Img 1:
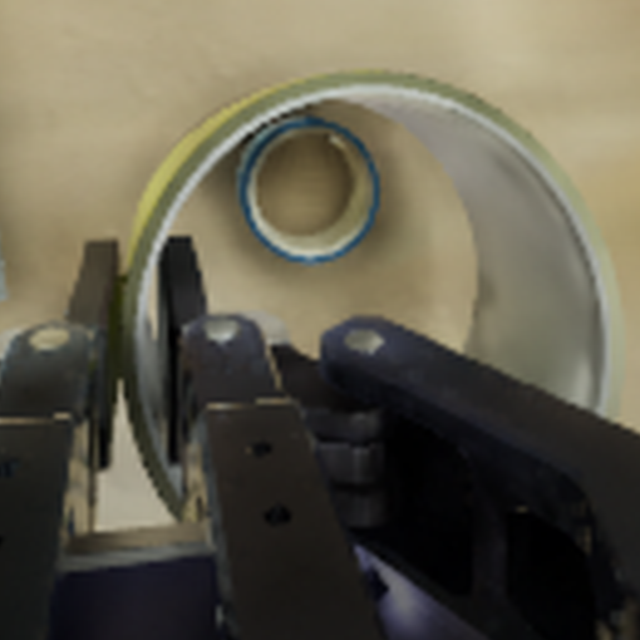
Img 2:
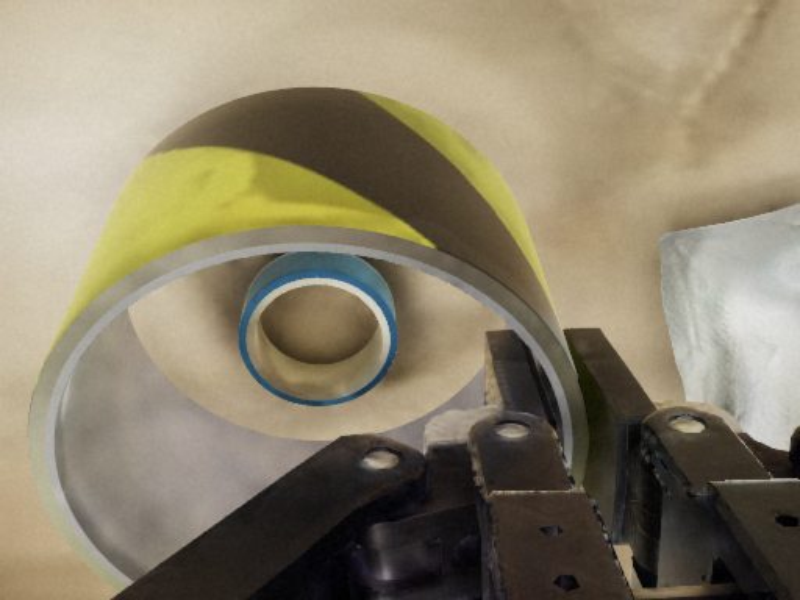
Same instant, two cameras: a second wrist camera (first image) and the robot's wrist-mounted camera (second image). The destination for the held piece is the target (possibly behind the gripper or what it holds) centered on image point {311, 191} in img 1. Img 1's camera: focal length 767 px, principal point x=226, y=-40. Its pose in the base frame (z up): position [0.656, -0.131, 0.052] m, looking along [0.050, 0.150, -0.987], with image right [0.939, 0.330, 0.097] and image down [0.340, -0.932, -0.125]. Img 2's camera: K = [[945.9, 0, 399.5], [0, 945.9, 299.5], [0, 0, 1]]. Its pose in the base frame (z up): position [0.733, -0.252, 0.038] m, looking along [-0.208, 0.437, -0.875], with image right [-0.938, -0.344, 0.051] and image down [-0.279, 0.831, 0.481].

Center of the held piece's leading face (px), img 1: x=314, y=267
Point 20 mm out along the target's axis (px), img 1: x=330, y=206
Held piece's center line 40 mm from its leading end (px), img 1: x=360, y=312
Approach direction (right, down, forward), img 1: [-0.10, 0.12, 0.99]
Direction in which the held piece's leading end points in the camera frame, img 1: [-0.10, 0.19, 0.98]
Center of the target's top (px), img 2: x=318, y=341
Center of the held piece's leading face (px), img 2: x=320, y=292
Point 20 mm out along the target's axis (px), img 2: x=316, y=393
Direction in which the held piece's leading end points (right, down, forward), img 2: [-0.05, -0.53, 0.84]
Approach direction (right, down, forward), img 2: [-0.05, -0.48, 0.88]
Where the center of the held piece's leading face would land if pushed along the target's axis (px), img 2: x=321, y=275
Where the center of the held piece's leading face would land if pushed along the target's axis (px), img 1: x=307, y=259

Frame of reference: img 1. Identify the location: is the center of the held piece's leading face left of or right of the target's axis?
Left

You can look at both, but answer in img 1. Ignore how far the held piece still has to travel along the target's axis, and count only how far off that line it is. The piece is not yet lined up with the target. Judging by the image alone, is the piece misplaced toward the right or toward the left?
Toward the left

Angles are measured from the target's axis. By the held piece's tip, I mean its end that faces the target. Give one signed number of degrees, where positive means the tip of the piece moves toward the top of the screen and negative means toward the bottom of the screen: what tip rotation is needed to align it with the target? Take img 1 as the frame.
4

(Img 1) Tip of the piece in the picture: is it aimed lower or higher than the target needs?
lower

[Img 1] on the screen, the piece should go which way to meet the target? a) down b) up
b

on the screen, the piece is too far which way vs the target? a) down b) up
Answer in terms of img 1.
a

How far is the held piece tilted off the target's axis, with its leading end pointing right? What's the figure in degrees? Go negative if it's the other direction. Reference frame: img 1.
0

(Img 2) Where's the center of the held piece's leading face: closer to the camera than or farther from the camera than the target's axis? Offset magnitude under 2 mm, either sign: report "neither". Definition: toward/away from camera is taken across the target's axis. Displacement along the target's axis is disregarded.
Closer

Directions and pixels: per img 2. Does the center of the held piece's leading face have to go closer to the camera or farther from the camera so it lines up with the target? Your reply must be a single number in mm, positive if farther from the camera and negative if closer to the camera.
16
